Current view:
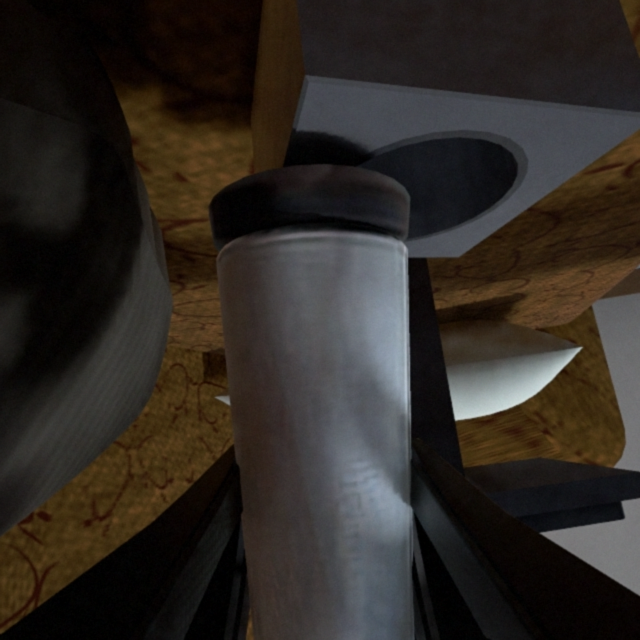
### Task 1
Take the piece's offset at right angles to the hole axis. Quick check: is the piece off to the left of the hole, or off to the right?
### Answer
It's off to the left.
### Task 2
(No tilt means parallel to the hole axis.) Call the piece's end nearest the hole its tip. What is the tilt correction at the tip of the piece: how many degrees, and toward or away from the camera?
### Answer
4.6° away from the camera
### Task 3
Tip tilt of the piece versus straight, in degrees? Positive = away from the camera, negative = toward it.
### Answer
-4.6°
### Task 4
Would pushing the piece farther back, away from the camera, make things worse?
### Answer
No
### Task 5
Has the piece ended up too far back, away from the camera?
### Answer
No
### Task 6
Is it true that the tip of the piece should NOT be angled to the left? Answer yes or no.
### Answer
no
